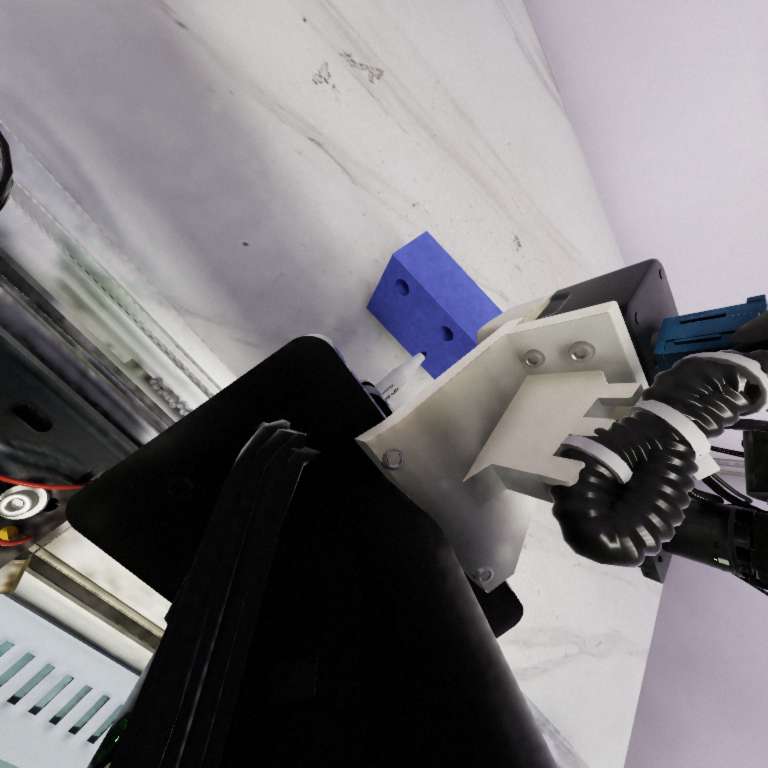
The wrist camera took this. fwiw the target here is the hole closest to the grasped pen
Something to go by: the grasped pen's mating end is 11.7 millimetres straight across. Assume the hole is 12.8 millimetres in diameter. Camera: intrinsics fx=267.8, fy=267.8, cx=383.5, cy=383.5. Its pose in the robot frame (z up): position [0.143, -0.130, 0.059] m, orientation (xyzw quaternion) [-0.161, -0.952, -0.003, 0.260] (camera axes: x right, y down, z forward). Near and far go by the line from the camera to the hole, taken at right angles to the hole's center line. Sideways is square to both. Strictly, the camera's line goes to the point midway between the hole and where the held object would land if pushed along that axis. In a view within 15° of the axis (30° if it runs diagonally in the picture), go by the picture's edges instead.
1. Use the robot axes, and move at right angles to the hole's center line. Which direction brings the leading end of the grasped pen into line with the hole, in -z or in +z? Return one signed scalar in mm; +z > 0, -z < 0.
2.1
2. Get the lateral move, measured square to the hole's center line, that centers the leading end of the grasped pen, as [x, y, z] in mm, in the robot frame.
[0.1, -0.3, 2.1]
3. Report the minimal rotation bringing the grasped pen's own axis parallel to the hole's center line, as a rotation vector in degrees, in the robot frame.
[3, -7, 1]
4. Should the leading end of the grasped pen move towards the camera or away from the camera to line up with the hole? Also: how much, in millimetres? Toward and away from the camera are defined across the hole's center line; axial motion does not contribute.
towards, 2.1 mm
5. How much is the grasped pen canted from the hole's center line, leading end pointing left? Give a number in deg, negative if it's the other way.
-3
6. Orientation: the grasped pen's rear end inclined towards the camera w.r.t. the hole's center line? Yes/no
no
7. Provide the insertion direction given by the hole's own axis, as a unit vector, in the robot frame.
[-0.93, -0.36, 0.00]
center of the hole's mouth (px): (445, 333)
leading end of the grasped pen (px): (426, 351)
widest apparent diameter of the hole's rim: 18 px
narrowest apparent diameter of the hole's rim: 12 px
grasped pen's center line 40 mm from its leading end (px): (385, 388)
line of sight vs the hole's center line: 48°
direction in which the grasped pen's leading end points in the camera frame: [0.71, -0.63, 0.32]
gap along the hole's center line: 21.4 mm
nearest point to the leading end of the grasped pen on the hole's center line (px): (428, 350)
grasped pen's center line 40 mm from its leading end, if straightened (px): (389, 388)
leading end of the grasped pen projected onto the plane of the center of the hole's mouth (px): (443, 334)
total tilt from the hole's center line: 7°
